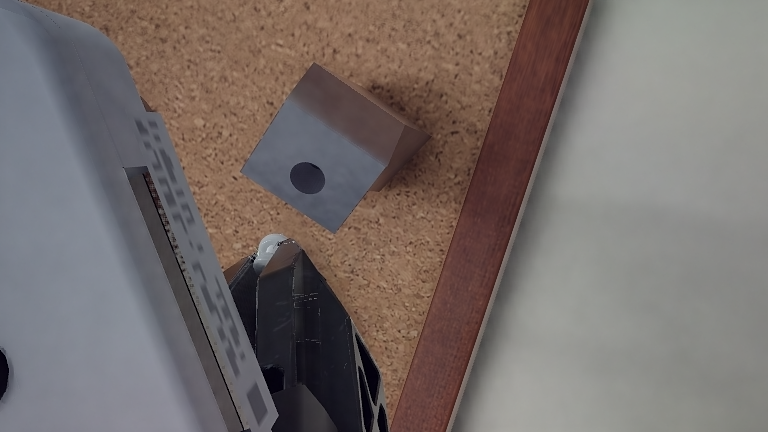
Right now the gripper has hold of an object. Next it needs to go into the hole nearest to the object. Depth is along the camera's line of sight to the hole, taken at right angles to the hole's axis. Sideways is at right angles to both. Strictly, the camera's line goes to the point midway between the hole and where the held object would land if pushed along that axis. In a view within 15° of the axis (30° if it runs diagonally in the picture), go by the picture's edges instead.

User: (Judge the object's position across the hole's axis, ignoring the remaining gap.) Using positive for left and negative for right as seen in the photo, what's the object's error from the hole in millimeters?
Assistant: -1.4 mm
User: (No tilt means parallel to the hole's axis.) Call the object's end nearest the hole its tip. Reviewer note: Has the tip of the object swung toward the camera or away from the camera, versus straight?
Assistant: The tip has swung 17° away from the camera.
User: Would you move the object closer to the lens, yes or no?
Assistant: No
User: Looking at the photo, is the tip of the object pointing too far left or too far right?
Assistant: It's pointing too far left.
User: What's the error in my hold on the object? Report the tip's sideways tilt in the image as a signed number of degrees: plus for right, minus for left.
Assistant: -3°
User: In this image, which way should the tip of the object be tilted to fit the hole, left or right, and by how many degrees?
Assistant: Right, 3 degrees
